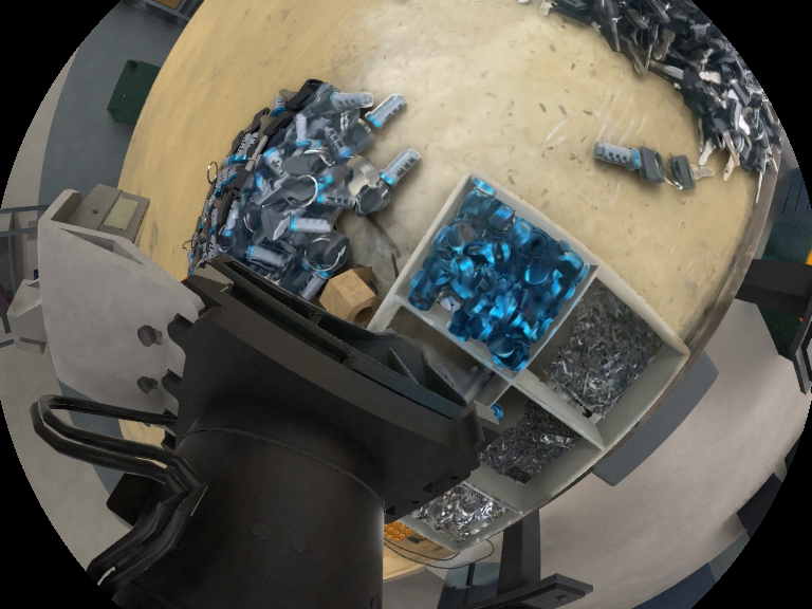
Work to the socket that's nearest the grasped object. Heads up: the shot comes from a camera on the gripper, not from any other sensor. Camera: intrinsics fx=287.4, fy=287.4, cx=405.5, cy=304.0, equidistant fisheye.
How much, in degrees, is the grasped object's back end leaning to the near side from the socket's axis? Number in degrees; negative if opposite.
-2
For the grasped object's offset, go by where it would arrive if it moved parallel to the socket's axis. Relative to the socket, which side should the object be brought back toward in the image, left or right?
Left
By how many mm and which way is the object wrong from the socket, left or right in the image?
1.9 mm right
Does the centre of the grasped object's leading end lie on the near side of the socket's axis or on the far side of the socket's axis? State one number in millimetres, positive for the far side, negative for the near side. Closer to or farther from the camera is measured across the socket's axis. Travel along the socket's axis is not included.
-2.0
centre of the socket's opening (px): [363, 315]
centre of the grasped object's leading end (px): [384, 334]
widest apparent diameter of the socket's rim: 24 px
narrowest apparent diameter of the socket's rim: 11 px
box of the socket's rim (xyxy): [353, 306, 372, 324]
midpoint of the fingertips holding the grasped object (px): [393, 345]
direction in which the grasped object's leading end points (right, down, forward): [-0.66, -0.67, 0.35]
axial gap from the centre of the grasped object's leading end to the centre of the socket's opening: 19.9 mm
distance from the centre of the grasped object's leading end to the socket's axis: 2.7 mm
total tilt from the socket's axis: 2°
